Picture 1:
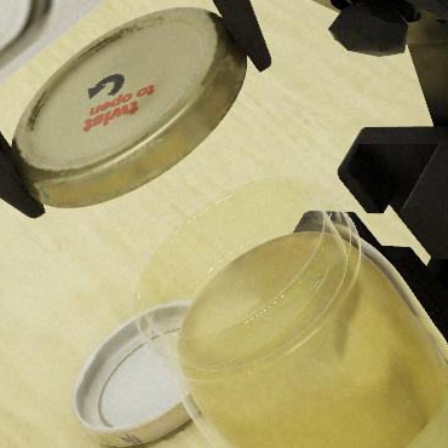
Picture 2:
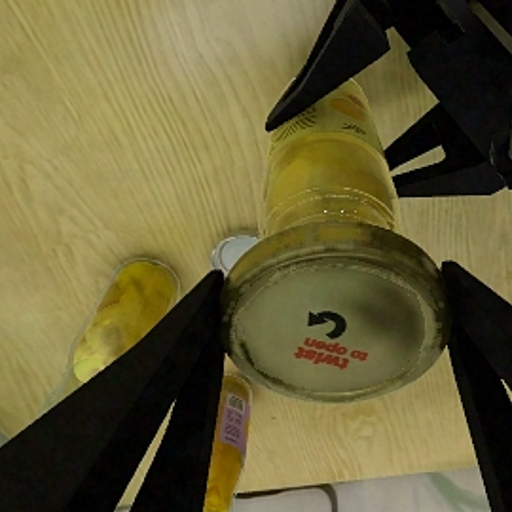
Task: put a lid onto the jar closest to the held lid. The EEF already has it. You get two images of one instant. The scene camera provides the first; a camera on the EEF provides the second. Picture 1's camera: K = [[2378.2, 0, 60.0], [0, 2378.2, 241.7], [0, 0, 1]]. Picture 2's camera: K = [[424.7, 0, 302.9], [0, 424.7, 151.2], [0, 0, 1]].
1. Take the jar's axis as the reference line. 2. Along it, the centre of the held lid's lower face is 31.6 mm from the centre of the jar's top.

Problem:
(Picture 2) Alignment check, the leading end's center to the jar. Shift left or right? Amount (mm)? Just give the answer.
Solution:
0 mm
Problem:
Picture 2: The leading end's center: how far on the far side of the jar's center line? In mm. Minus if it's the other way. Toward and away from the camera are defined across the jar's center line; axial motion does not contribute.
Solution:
-18
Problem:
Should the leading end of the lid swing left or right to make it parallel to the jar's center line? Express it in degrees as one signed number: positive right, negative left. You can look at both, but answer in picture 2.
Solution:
0
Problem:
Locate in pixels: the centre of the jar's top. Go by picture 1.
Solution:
(229, 256)
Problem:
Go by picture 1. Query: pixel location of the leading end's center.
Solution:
(135, 117)
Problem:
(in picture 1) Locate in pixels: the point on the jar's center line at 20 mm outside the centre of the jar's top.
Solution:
(182, 192)
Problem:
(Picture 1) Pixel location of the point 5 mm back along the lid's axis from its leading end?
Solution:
(123, 101)
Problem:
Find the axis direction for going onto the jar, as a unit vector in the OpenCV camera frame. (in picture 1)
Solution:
[0.53, 0.69, 0.49]
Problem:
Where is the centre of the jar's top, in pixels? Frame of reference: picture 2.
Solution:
(331, 270)
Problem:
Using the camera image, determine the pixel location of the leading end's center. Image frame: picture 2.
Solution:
(333, 308)
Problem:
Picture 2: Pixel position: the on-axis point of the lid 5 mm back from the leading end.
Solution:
(334, 325)
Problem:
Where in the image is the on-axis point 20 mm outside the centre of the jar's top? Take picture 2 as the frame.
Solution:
(334, 319)
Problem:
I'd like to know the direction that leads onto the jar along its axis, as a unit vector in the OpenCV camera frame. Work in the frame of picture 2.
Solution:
[0.01, -0.48, 0.88]
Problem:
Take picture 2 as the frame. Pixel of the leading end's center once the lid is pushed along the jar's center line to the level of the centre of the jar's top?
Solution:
(328, 228)
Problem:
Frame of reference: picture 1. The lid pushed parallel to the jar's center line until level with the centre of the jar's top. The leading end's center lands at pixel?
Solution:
(209, 219)
